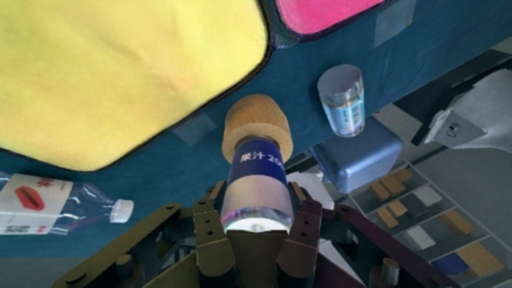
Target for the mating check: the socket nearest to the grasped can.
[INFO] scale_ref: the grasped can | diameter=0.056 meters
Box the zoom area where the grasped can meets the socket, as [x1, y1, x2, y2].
[130, 60, 340, 270]
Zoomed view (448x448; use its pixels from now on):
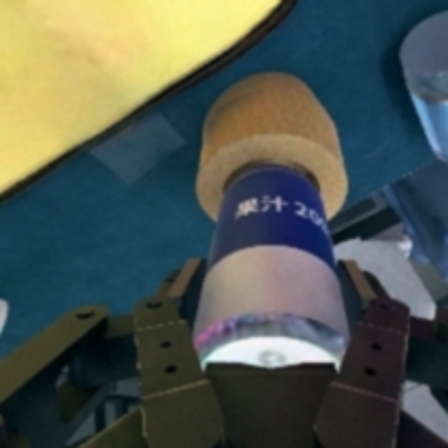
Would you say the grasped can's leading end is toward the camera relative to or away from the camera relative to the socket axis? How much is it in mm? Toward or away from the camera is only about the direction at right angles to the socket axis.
2.6 mm toward
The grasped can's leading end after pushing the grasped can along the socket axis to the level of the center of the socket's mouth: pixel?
(271, 191)
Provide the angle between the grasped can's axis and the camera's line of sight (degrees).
36
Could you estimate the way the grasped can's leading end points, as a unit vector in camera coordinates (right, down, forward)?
[0.01, -0.53, 0.85]
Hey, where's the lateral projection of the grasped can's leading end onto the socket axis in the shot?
(271, 204)
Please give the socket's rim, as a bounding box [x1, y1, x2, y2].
[222, 158, 320, 224]
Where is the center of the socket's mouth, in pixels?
(271, 194)
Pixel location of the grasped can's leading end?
(272, 201)
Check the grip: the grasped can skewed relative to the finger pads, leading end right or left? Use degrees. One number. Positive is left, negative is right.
0
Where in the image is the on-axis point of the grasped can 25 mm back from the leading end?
(271, 230)
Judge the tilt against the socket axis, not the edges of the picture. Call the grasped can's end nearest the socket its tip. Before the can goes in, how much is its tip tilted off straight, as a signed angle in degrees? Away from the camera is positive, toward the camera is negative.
+13°
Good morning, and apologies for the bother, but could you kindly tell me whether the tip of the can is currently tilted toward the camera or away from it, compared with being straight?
Away
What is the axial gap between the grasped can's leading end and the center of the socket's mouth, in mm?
8.0
